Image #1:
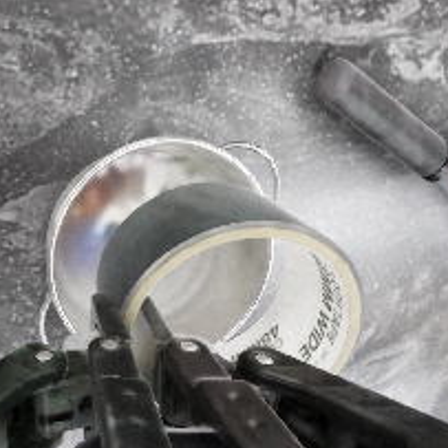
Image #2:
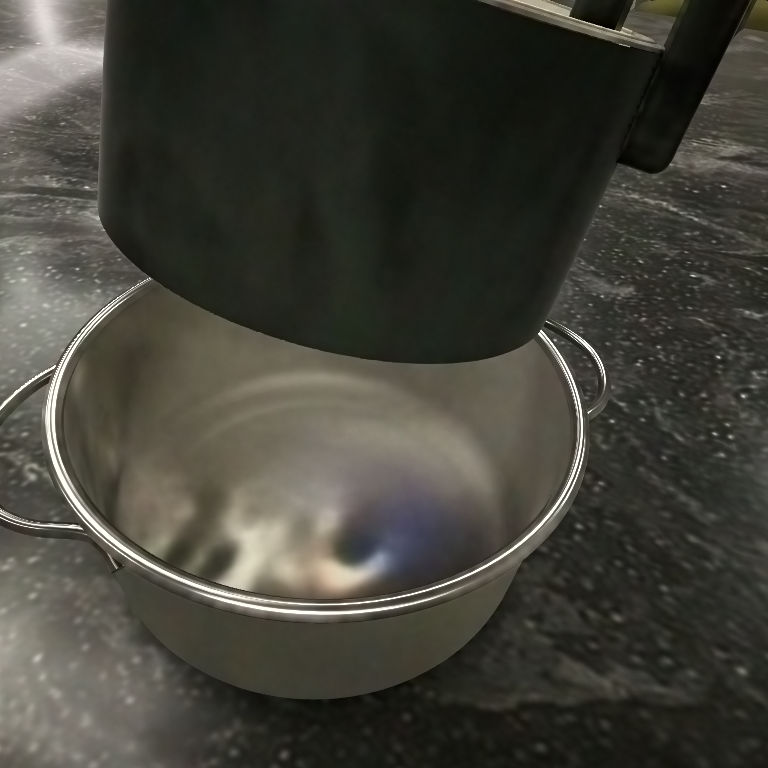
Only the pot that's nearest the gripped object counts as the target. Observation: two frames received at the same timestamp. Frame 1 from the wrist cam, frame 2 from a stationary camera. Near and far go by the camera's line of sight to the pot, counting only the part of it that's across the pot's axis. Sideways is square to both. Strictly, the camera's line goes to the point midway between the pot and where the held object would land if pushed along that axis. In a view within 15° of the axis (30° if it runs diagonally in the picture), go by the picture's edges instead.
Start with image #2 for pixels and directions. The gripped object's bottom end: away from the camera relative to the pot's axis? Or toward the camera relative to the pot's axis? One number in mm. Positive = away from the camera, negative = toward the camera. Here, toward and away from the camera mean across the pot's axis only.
-0.4
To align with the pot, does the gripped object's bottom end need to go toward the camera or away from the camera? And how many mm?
Away, 0.4 mm
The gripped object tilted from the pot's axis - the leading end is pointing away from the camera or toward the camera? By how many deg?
Toward, 7.3 degrees
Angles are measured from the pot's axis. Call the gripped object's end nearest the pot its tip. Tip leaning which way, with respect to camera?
Toward the camera.
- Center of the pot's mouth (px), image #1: (165, 261)
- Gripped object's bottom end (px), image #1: (195, 279)
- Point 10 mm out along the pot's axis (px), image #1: (173, 265)
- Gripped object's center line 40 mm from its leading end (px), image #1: (228, 328)
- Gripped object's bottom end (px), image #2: (337, 236)
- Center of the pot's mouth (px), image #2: (327, 373)
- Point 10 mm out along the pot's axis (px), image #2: (329, 339)
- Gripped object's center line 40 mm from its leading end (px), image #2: (393, 16)
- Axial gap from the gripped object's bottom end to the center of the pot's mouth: 36.4 mm
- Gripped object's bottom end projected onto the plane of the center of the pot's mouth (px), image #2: (330, 374)
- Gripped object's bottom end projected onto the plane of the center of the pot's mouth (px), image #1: (163, 261)
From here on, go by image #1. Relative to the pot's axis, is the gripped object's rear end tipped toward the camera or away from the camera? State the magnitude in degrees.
Toward, 0.8 degrees
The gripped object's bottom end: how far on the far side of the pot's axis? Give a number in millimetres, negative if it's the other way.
-0.8
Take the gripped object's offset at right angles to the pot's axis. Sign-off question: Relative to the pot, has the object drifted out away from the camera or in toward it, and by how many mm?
In toward the camera, 0.8 mm
